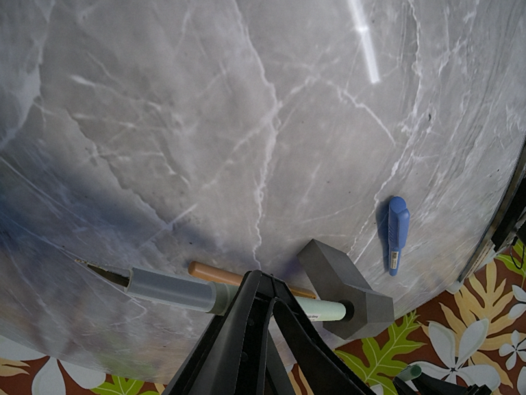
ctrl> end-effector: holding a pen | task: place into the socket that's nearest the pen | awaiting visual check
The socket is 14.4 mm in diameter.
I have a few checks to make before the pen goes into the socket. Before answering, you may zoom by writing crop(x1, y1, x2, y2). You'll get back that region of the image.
crop(290, 240, 390, 340)
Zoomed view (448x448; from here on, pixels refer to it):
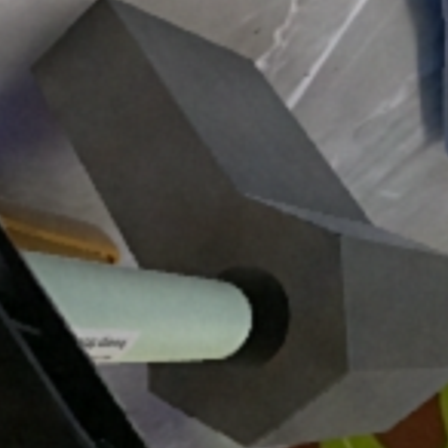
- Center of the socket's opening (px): (241,318)
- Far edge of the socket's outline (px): (194,314)
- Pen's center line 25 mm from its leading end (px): (98,313)
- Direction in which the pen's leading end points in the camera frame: [0.75, 0.35, 0.56]
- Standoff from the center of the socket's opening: 8.1 mm
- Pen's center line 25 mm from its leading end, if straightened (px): (108,309)
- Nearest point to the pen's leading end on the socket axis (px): (210,316)
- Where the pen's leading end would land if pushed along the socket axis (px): (255,322)
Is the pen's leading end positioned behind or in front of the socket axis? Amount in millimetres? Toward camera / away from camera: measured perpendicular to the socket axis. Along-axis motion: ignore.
In front, 2.1 mm
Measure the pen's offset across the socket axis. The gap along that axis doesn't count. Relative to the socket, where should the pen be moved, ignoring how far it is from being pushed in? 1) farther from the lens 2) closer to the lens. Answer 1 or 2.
1
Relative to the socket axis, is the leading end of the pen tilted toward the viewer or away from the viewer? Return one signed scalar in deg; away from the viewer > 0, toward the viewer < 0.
-3
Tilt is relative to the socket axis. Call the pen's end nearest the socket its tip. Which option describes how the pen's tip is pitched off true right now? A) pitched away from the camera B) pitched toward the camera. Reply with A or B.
B
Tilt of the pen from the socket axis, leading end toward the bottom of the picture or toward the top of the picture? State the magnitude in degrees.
Up, 1 degree
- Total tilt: 3 degrees
